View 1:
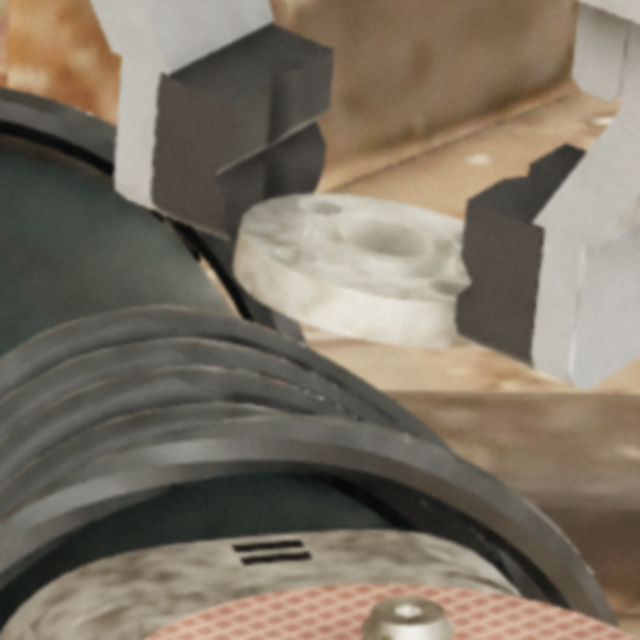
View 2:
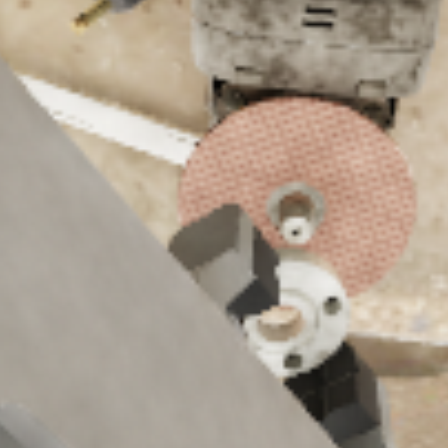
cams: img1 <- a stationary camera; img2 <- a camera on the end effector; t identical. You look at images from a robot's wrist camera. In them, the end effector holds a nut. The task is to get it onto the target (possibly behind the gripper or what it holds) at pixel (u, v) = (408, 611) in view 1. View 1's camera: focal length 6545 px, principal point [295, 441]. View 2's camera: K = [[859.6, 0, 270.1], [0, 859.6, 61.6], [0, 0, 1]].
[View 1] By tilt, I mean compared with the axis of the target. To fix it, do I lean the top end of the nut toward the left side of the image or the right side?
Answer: Left side

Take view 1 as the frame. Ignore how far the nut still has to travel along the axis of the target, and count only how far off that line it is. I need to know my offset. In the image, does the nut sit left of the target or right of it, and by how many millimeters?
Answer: Left of it, 4.7 mm

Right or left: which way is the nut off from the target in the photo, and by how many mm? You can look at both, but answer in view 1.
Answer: Left, 4.7 mm

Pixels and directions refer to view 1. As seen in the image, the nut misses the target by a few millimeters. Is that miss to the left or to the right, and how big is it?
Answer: To the left, 4.7 mm
